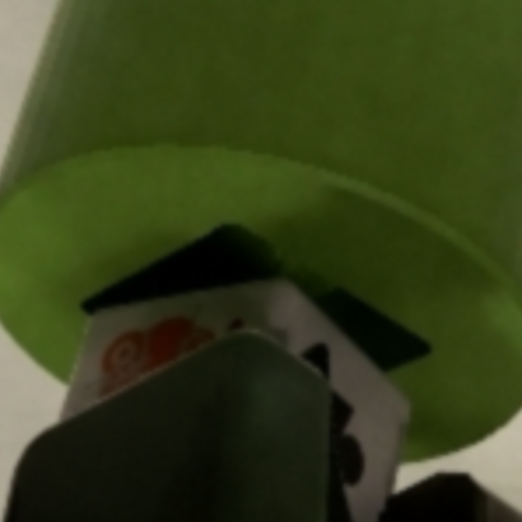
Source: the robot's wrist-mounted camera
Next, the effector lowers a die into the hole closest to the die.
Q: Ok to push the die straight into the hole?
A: Not yet. Twist the die 17° counterclockwise, as seen from its back end. Then slide it straight in.
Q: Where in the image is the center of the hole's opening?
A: (253, 327)
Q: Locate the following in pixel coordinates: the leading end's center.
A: (253, 351)
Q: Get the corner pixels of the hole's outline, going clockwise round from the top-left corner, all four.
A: (72, 306), (233, 219), (440, 349), (270, 421)
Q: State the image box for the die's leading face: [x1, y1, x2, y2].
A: [86, 267, 420, 425]
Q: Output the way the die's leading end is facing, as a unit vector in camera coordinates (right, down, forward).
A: [0.21, -0.79, 0.58]
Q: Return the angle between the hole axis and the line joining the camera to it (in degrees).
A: 60
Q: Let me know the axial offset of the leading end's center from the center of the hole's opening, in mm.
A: 1.8
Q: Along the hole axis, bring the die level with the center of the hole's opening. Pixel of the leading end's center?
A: (258, 328)
